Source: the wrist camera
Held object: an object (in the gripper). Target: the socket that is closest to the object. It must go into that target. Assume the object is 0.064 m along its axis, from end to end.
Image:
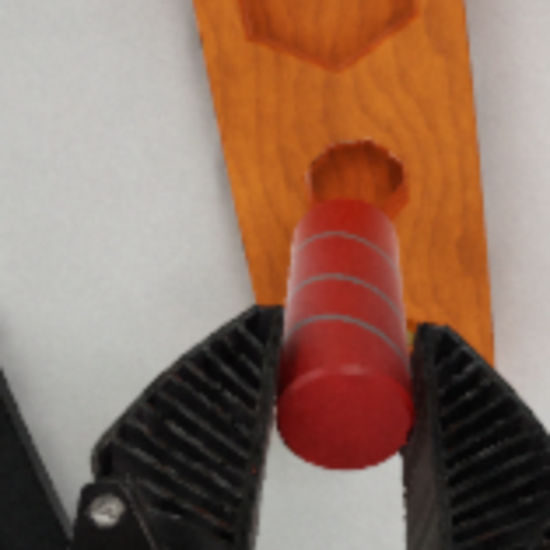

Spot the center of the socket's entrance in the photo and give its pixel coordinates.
(356, 188)
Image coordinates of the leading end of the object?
(345, 242)
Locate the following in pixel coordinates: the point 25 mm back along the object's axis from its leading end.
(345, 301)
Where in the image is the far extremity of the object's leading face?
(345, 286)
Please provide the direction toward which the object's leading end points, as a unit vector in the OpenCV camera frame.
[0.00, -0.45, 0.89]
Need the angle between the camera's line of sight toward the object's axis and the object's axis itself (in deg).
28.9°
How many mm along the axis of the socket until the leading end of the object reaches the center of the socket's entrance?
31 mm
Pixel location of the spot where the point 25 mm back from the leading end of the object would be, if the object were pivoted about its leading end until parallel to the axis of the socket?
(344, 298)
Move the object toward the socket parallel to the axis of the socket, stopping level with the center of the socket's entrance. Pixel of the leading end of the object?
(345, 188)
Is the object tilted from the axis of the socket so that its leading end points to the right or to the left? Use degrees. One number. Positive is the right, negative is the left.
-0.4
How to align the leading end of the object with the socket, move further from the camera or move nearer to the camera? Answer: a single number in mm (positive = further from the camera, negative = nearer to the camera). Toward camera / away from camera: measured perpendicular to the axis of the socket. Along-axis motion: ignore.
0
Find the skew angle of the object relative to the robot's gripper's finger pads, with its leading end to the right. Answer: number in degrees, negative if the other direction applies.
-0.1
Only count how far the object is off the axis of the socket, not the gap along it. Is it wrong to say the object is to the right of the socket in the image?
Yes
